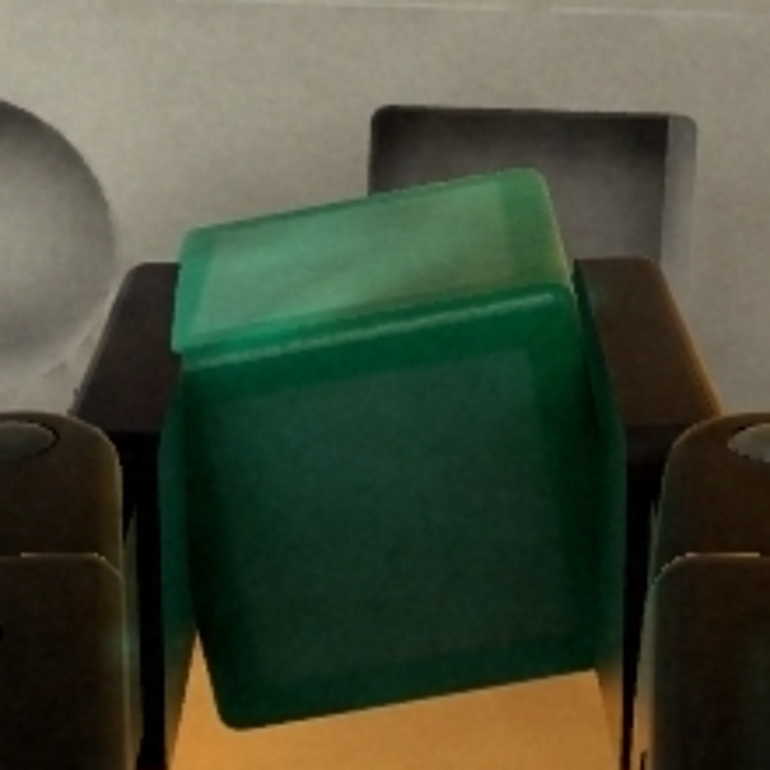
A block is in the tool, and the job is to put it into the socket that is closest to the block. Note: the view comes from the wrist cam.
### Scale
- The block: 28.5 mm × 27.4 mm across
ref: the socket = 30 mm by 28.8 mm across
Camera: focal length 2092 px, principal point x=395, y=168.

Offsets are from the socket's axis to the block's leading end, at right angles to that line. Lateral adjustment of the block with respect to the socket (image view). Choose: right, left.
Right
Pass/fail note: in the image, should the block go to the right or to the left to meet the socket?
To the right
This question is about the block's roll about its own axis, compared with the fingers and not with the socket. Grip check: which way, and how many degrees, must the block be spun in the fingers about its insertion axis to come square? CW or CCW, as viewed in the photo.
CW 11°
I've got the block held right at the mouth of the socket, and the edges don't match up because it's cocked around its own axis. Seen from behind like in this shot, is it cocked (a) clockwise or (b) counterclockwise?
b
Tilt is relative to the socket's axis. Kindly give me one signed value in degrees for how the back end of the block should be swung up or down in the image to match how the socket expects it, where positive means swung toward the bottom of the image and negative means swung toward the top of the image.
-4°
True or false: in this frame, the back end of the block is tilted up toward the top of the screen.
False
